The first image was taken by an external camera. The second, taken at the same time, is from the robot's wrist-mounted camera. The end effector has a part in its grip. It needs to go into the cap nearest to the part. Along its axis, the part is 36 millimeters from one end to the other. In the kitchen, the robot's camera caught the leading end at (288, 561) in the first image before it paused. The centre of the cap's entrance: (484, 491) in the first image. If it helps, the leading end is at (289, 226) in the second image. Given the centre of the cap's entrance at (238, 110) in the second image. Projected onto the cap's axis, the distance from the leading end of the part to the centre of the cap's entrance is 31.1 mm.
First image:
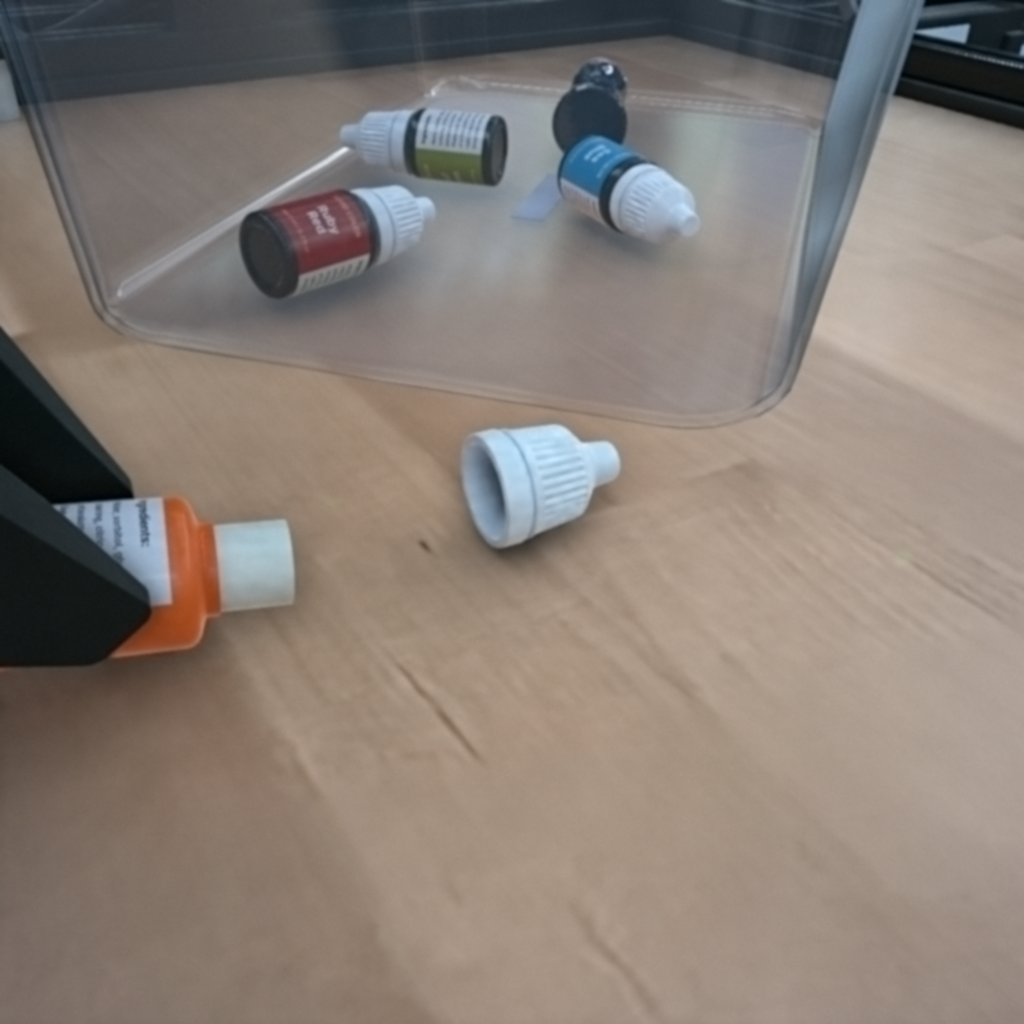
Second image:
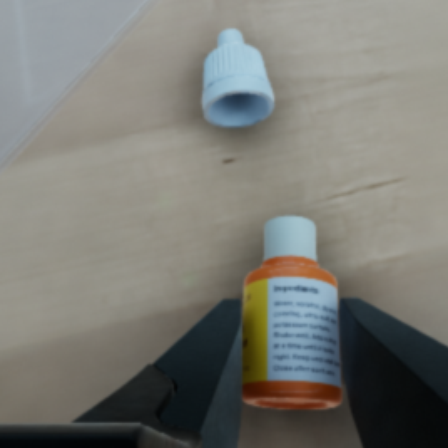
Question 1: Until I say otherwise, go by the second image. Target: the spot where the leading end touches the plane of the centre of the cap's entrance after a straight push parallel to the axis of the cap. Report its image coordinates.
(271, 100)
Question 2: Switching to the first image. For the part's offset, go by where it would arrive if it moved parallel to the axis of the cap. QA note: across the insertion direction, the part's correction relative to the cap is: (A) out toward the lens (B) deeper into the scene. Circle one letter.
B
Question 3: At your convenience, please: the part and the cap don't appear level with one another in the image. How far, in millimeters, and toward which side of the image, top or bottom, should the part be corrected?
Toward the top, 2.7 mm
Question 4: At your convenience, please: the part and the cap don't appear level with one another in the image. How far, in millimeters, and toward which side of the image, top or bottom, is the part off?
Toward the bottom, 2.7 mm
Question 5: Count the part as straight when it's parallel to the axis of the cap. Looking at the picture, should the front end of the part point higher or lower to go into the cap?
higher
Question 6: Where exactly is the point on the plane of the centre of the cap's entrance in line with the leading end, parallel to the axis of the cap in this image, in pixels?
(507, 505)
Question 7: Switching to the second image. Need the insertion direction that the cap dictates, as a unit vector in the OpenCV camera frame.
[-0.09, -0.93, 0.35]
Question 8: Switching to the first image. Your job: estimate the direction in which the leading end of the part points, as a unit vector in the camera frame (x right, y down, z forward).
[0.94, -0.08, 0.32]
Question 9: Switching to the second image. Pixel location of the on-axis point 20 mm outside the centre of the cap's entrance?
(248, 187)
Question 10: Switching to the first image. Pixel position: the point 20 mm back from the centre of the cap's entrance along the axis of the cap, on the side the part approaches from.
(353, 524)
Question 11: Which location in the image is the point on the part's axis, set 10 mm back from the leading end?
(206, 569)
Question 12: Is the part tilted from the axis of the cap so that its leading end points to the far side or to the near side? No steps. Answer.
near side
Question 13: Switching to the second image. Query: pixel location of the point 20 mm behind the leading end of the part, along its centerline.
(290, 319)
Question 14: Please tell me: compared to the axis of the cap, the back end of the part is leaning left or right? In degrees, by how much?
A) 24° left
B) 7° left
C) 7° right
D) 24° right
B
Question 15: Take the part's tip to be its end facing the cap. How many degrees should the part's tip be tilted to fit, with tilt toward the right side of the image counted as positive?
-7°
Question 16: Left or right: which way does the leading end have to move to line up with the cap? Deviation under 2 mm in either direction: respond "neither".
left
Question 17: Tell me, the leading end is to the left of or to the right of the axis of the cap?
right
